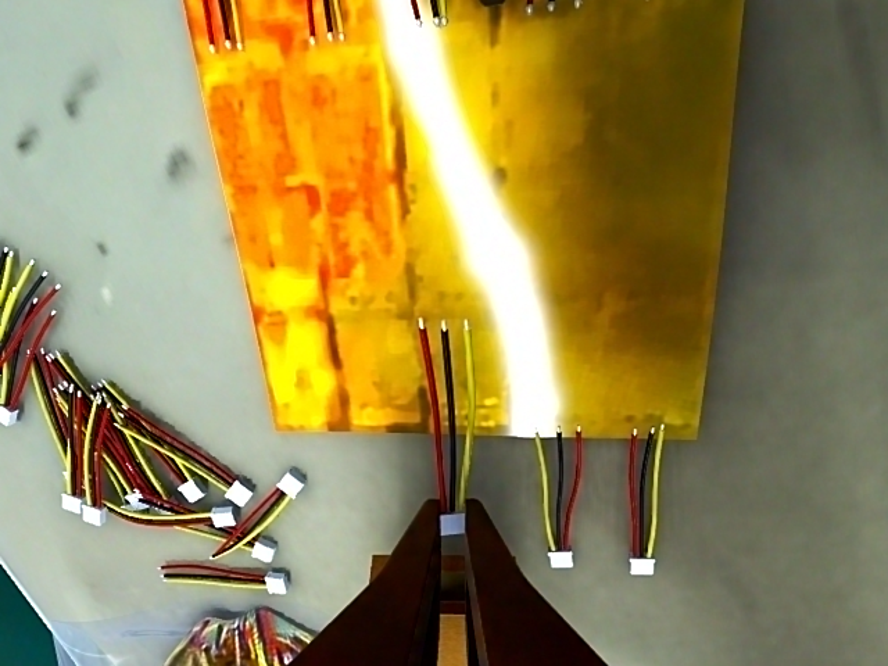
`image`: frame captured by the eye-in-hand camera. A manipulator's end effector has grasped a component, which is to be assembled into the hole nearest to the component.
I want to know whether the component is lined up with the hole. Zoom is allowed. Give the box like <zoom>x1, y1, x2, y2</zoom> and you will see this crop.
<zoom>300, 420, 530, 650</zoom>
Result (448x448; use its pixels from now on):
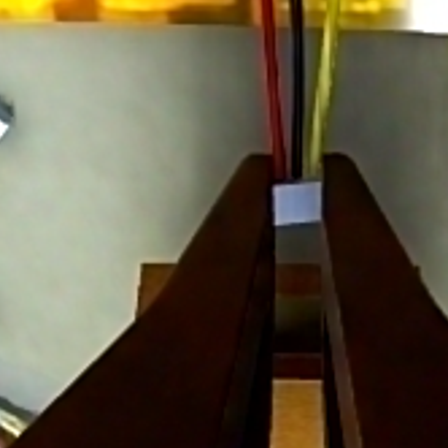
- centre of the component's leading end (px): (295, 215)
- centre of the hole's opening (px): (289, 325)
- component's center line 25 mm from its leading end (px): (300, 38)
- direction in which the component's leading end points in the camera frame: [-0.01, 0.89, 0.46]
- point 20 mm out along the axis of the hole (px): (295, 229)
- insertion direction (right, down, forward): [-0.03, 0.80, 0.60]
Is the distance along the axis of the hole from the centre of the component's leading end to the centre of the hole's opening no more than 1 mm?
no
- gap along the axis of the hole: 1.49 cm
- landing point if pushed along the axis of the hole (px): (291, 285)
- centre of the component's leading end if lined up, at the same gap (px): (293, 256)
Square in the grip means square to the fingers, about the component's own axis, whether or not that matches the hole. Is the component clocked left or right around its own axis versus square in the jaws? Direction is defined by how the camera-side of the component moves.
right
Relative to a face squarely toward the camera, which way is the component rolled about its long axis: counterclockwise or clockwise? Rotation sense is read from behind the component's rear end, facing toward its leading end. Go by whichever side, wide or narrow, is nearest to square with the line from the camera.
counterclockwise
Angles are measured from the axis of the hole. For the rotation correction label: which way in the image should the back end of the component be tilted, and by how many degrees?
Right, 2°
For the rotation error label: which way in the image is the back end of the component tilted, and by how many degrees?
Left, 2°
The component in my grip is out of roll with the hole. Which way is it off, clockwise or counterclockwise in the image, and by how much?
Counterclockwise, by 7°.
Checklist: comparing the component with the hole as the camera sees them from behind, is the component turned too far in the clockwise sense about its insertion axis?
No
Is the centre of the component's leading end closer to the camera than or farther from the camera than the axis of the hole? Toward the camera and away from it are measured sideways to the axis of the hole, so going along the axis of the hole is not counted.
farther
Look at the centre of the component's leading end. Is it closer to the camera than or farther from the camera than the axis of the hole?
farther
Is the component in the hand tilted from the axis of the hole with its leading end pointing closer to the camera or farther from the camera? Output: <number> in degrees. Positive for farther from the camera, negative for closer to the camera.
-9
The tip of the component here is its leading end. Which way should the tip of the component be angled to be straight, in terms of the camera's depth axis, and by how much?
Away from the camera, 9°
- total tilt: 10 degrees
